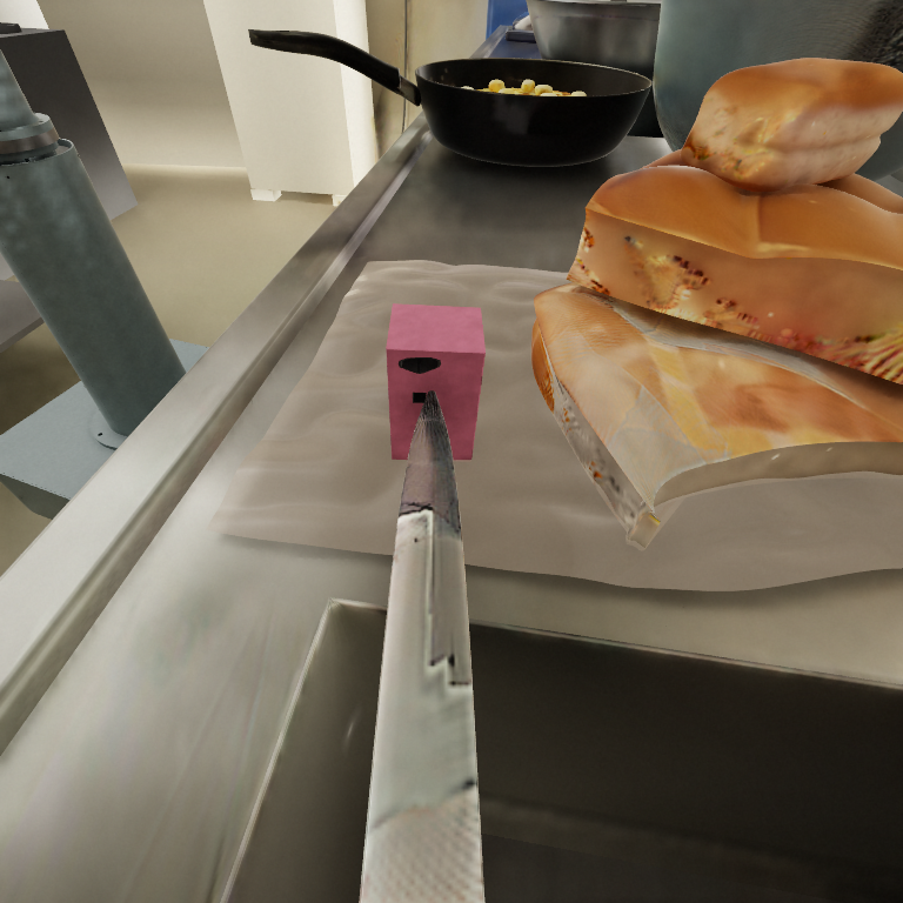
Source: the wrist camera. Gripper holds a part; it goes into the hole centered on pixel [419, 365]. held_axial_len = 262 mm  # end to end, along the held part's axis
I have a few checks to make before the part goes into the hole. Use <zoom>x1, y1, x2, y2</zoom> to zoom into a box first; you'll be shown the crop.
<zoom>370, 350, 490, 470</zoom>
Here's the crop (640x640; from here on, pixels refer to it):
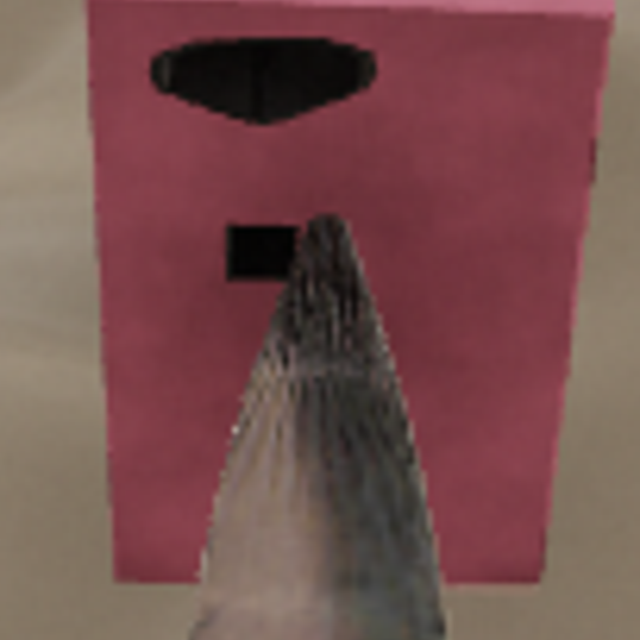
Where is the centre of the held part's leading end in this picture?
(327, 224)
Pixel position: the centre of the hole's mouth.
(263, 81)
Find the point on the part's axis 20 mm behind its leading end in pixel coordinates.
(324, 398)
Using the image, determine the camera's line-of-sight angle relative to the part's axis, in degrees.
34
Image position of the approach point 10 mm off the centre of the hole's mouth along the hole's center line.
(258, 169)
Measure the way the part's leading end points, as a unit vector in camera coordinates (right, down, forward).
[-0.02, -0.65, 0.76]
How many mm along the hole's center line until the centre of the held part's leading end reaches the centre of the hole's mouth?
7.3 mm
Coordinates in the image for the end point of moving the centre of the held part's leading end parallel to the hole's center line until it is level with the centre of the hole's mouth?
(328, 159)
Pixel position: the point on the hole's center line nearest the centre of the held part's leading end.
(259, 145)
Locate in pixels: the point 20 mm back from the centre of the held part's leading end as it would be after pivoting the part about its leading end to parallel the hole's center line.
(321, 419)
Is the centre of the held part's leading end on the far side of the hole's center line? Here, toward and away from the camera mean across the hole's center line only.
Yes
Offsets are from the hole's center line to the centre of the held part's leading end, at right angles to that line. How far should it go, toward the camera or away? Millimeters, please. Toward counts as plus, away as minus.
+6.5 mm
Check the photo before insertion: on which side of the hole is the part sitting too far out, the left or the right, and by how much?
The right, 4.9 mm
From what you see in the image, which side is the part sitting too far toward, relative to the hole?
The right
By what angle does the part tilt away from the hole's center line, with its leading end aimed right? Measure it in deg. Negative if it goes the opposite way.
0
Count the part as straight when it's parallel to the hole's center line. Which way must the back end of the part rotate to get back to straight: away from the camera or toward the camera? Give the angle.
Away from the camera, 5°
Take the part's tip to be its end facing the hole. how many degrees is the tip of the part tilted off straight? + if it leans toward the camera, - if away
-5°
